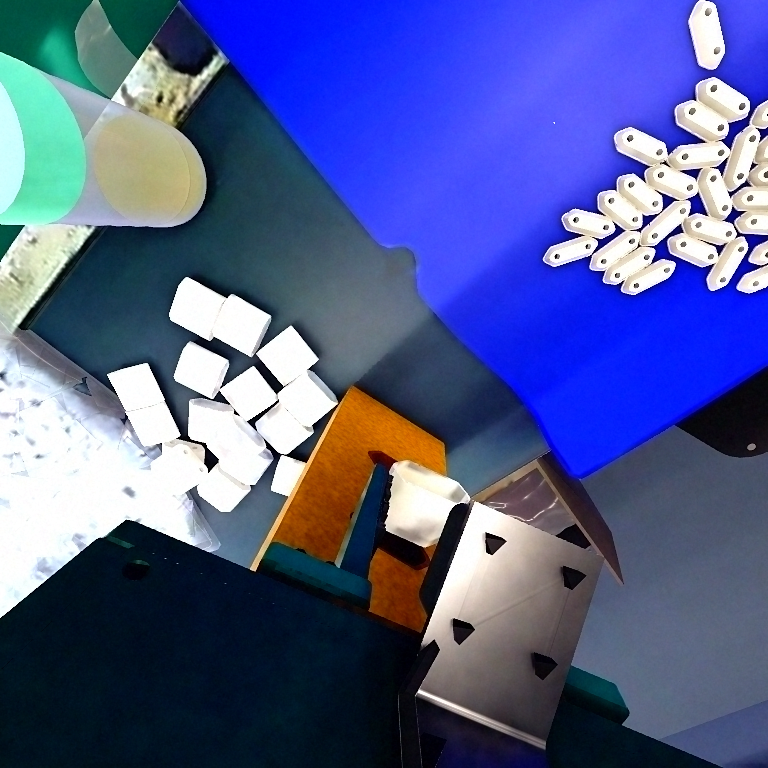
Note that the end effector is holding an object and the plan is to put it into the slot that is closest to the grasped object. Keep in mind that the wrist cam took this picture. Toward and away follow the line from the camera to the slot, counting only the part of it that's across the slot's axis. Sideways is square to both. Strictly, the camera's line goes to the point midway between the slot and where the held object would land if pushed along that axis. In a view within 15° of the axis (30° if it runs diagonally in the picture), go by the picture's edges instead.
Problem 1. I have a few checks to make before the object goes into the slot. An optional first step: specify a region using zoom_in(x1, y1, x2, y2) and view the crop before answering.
zoom_in(330, 450, 470, 590)
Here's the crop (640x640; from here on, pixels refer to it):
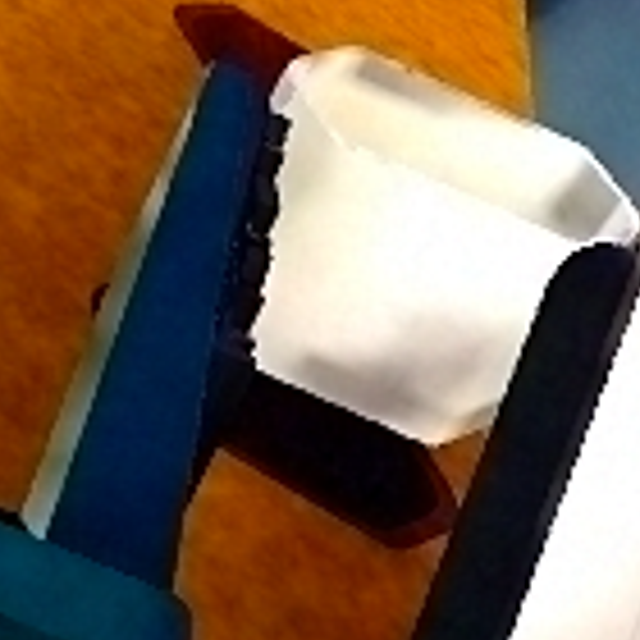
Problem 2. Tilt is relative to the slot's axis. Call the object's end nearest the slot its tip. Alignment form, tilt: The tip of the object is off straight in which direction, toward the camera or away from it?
The tip is off straight by 13° away from the camera.
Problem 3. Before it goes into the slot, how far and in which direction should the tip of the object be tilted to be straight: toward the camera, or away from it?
13° toward the camera
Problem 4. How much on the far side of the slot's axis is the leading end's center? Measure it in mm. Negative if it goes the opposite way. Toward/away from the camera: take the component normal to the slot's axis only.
-0.3
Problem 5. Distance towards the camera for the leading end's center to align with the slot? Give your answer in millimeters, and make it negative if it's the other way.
-0.3
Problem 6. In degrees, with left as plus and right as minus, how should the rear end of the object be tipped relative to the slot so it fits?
-4°
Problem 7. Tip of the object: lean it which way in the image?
Left
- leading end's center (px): (331, 347)
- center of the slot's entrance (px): (278, 406)
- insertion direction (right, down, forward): [-0.53, 0.77, 0.34]
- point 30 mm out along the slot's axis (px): (446, 206)
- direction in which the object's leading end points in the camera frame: [-0.37, 0.77, 0.52]
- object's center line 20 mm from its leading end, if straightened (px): (445, 211)
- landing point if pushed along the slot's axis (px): (279, 409)
